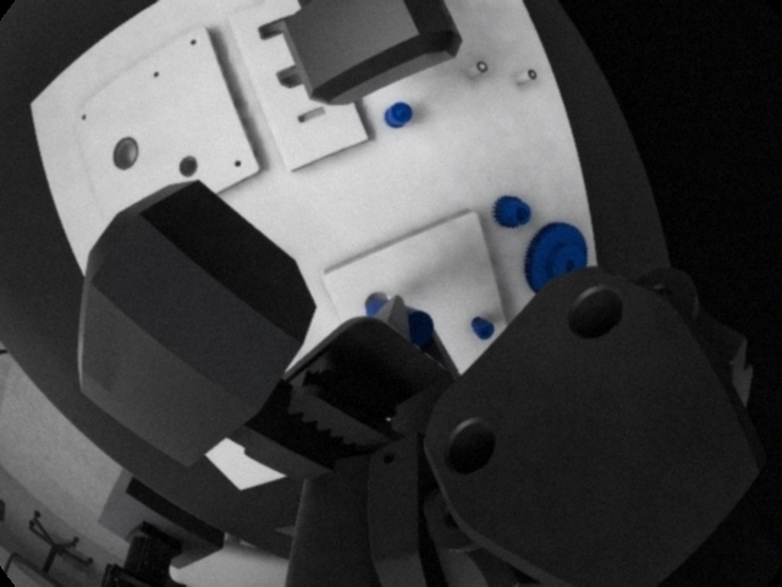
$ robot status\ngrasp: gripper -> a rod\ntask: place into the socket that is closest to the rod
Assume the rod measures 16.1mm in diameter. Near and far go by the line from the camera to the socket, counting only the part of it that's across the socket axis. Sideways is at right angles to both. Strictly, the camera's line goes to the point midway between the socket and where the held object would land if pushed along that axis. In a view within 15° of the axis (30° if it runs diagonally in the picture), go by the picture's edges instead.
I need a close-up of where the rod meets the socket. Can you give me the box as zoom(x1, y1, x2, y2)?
zoom(310, 250, 440, 380)
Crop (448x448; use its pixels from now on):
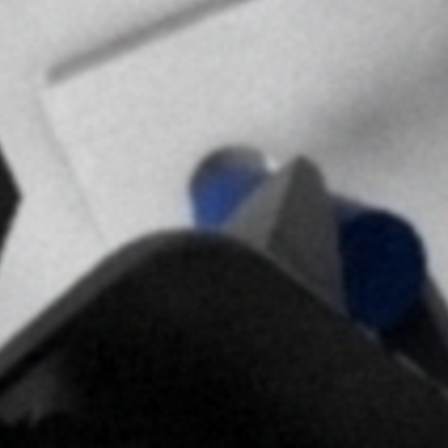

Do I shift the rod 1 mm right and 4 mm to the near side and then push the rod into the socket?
No. That move goes the wrong way. Tilt the rod's rear end 13.5° left and 5.1° to the far side, pivoting on its leading end. Move the rod 1 mm right and 4 mm to the far side. Then push it straight in.

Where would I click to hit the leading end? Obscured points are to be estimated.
(238, 210)

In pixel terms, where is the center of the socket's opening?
(235, 189)

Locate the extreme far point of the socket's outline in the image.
(255, 226)

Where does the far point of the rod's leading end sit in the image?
(260, 249)

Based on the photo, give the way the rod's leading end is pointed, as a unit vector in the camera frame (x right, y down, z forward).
[-0.38, -0.12, 0.92]

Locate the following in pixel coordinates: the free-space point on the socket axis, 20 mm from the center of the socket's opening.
(257, 229)

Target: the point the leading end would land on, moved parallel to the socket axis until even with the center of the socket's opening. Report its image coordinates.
(219, 174)
